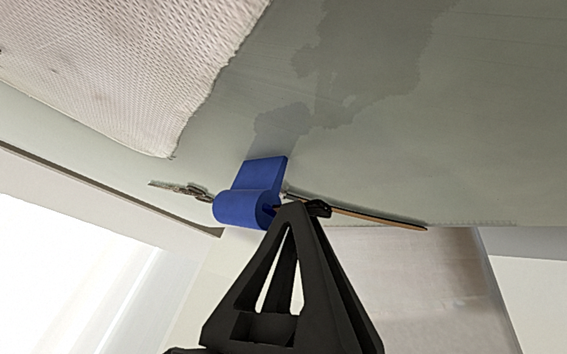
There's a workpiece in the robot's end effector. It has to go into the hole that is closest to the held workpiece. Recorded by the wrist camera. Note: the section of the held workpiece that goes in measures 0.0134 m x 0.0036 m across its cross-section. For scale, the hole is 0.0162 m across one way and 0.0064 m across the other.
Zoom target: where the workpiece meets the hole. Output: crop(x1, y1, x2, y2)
crop(240, 150, 350, 260)
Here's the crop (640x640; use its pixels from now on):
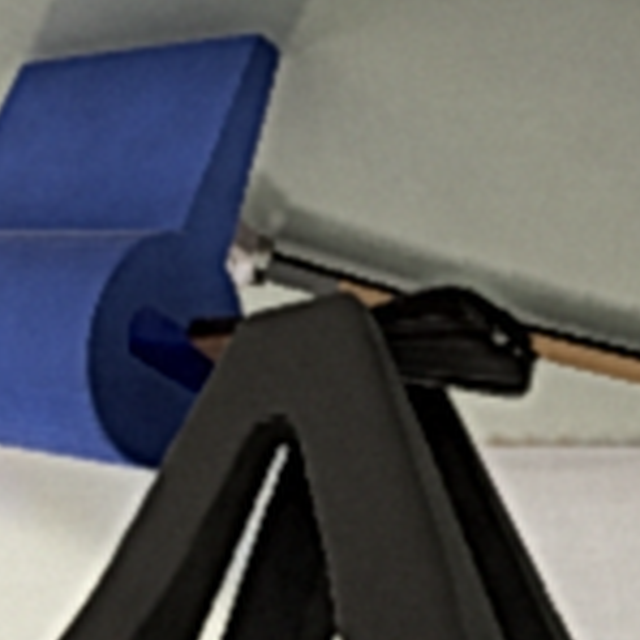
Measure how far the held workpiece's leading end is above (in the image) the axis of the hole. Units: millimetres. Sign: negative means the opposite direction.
0.3
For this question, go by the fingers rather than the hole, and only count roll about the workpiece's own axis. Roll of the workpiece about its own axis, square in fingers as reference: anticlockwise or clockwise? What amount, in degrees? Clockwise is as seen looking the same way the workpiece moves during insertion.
clockwise, 6°
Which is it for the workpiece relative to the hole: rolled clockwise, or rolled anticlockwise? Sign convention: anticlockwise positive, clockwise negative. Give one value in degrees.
-8
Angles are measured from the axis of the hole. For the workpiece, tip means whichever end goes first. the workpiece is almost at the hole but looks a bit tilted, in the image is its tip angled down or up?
its tip is angled down.
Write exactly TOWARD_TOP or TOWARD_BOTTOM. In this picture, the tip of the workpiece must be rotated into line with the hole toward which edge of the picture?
TOWARD_TOP
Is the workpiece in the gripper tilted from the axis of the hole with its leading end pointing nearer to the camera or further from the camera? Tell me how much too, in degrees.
0°
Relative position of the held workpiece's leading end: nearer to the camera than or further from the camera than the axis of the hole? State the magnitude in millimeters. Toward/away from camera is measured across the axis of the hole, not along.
further, 4.9 mm
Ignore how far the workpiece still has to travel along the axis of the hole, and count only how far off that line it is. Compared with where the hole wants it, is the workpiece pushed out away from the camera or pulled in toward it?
Pushed out
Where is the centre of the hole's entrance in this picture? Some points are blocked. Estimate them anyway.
(172, 350)
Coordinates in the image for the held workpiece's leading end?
(212, 350)
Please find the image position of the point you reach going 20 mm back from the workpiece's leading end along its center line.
(350, 347)
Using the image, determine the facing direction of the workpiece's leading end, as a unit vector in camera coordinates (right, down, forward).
[-0.79, 0.12, 0.60]
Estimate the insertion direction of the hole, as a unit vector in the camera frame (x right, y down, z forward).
[-0.78, 0.04, 0.62]
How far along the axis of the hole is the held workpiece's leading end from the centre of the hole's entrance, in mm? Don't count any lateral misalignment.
2.0 mm
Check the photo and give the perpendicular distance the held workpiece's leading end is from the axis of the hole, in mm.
4.9 mm
